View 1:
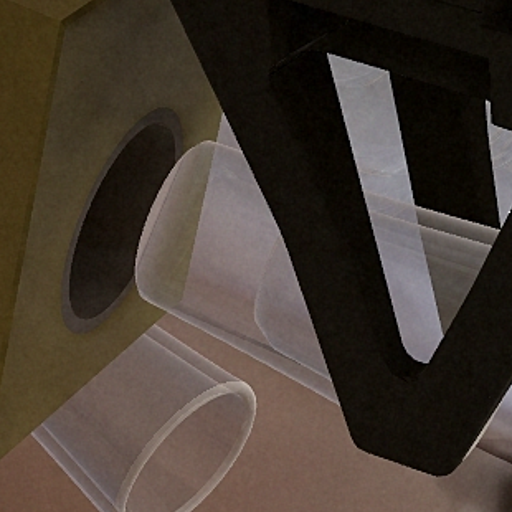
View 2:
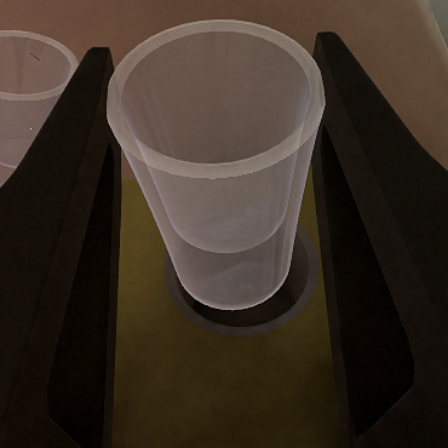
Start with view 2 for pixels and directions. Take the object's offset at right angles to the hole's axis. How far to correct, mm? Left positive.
-2 mm
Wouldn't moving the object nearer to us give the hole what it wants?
No
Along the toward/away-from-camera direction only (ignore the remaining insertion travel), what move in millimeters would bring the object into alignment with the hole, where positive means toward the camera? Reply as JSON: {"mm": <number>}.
{"mm": -3}
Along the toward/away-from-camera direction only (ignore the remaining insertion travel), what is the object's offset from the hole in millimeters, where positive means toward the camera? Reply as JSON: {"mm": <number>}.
{"mm": 3}
